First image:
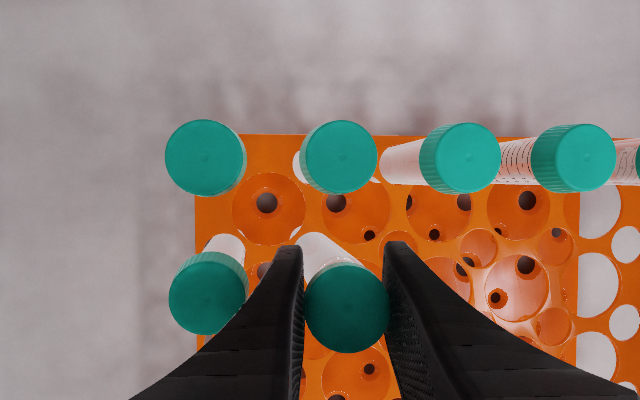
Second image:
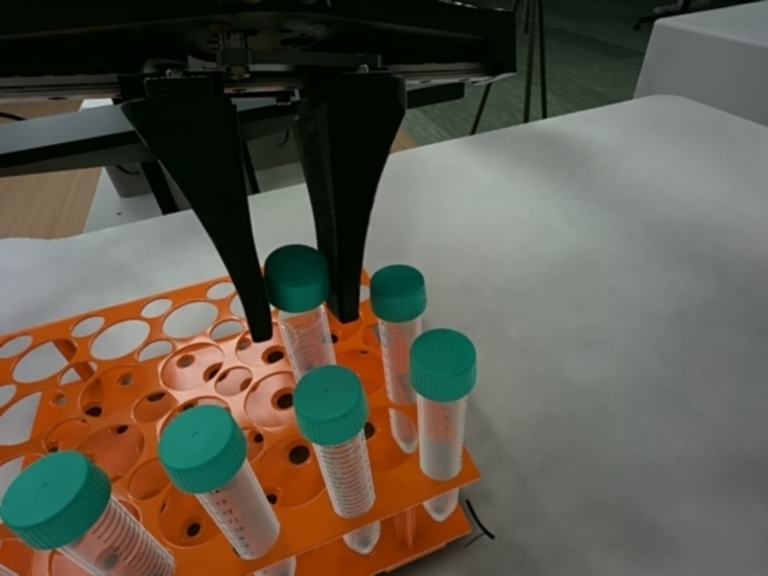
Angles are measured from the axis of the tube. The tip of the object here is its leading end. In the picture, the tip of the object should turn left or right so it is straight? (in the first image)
left
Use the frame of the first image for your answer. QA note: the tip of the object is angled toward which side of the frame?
Right
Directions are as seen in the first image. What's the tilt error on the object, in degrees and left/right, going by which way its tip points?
8° right
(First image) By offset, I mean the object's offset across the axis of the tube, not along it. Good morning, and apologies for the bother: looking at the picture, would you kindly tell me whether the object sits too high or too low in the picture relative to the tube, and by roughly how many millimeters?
Too low, by 3 mm
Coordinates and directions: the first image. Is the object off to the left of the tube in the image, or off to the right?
It's off to the left.
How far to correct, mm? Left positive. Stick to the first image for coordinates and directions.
-1 mm
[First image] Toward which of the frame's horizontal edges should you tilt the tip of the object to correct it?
Toward the top edge
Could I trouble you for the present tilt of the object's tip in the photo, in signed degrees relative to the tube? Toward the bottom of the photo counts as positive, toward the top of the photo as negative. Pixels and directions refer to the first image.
+11°
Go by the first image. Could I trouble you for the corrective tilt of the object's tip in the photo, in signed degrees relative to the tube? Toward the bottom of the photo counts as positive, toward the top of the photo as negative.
-11°
